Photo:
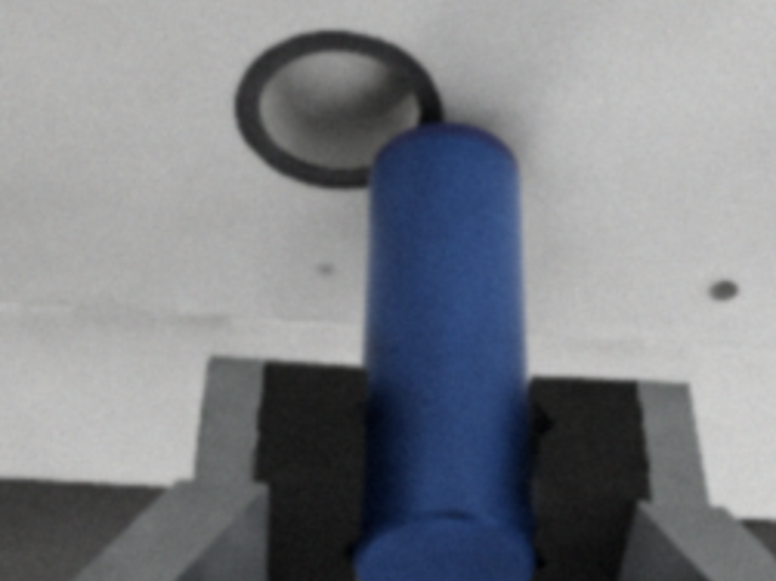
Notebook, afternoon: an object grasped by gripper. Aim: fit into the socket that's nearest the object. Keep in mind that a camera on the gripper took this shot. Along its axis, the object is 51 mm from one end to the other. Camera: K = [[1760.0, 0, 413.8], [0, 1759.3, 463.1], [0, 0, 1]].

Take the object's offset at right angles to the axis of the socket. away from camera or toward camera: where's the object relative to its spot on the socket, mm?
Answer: away from camera, 5.5 mm

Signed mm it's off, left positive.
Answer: -11.3 mm

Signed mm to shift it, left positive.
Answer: 11.3 mm

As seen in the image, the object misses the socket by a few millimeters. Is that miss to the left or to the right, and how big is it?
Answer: To the right, 11.3 mm
